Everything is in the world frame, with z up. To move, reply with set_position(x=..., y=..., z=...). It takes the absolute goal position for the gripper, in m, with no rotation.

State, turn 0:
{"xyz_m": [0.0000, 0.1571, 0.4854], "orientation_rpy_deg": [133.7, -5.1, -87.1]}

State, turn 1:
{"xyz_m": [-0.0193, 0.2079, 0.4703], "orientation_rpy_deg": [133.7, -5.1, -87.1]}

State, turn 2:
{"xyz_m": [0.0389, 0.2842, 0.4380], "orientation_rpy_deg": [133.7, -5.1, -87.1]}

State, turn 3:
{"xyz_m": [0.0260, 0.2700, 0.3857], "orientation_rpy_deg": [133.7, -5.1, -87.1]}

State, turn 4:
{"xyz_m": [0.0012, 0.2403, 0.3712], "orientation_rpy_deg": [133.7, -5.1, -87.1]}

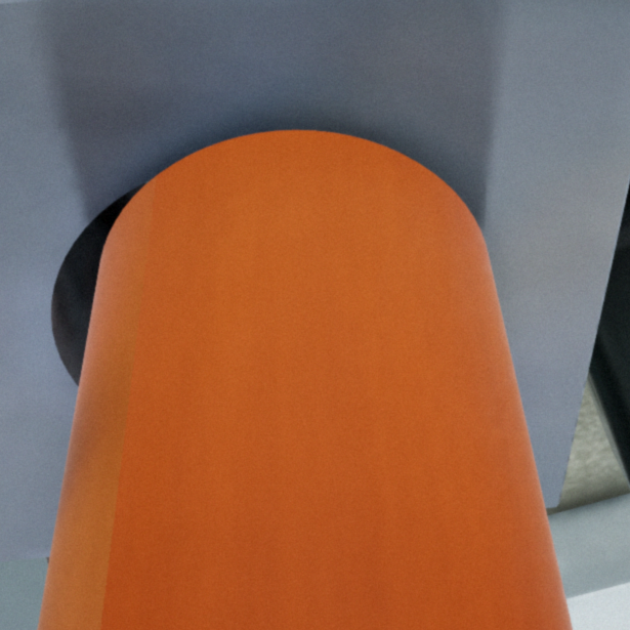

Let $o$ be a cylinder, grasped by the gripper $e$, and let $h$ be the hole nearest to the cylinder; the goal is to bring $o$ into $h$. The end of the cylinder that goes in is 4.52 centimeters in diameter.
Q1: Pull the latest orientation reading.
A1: [133.7, -5.1, -87.1]
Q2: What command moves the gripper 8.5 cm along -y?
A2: set_position(x=0.0012, y=0.1553, z=0.3712)
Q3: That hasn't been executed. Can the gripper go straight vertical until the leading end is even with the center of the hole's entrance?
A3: set_position(x=0.0012, y=0.2403, z=0.3666)
